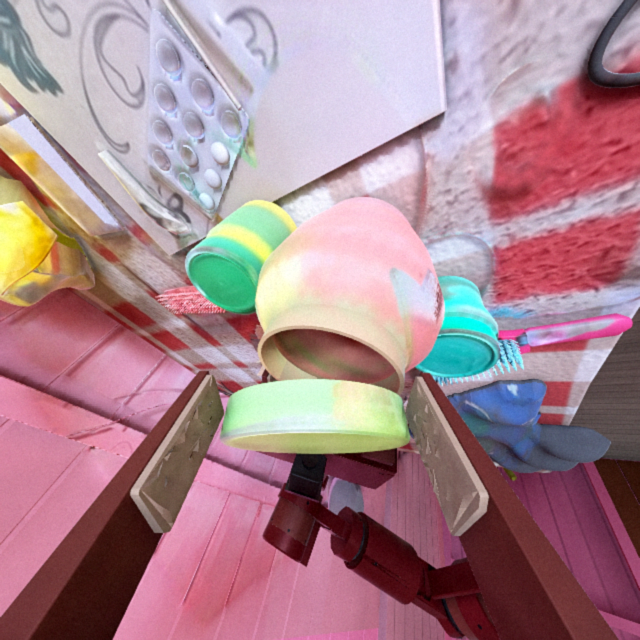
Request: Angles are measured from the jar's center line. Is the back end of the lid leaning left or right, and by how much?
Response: Right, 16°
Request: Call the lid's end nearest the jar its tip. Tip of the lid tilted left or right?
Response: Left
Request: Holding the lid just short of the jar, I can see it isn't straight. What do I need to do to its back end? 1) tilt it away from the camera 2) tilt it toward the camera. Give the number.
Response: 2
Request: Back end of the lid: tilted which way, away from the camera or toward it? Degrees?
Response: Away from the camera, 5°
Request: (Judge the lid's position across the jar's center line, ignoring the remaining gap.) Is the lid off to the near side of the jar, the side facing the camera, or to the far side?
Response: far
